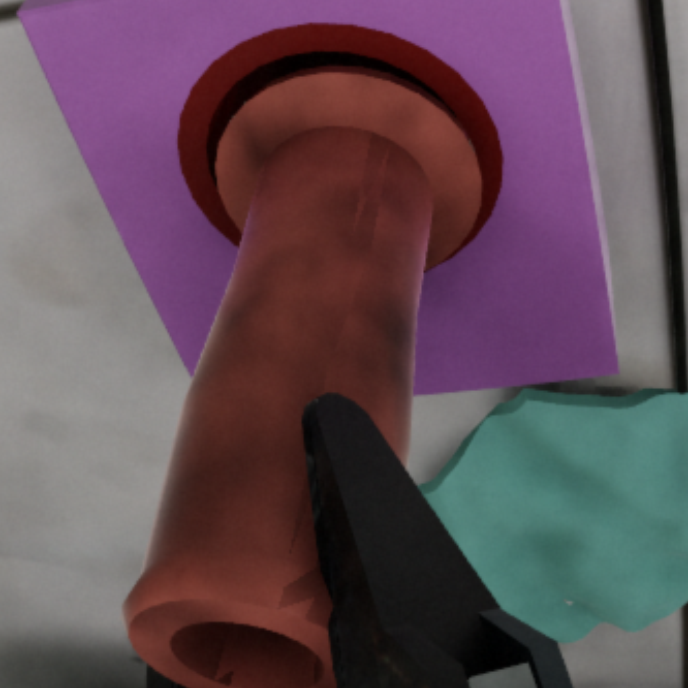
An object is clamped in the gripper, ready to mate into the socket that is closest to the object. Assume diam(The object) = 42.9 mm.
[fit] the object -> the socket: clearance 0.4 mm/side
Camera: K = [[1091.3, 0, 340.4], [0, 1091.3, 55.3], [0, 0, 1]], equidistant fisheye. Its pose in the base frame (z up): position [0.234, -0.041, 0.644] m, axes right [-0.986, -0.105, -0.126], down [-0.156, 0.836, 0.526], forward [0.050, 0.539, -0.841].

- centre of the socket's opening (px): (337, 165)
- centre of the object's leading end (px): (349, 174)
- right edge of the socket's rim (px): (469, 191)
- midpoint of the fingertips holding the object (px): (250, 446)
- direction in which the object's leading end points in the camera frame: [0.13, -0.52, 0.84]
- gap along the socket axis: 1.7 mm
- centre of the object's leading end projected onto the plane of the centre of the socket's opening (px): (350, 168)
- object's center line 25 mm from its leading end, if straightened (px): (328, 280)
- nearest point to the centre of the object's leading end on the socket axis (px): (336, 172)

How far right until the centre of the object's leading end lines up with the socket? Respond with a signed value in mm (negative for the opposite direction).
-2.2

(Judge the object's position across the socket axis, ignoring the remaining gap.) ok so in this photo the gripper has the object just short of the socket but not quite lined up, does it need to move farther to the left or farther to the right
farther to the left

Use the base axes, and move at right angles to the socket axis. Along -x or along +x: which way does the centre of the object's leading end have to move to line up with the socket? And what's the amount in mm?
2.2 mm +x

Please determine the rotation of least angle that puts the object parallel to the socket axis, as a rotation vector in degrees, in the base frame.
[0, 0, 0]

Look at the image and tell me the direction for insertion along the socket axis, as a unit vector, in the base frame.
[0.00, 0.00, -1.00]

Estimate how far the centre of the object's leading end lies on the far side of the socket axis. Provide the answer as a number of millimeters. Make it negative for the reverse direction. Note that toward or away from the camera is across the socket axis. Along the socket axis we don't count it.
0.1

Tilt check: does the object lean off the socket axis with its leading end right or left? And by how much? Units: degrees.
0.4° right
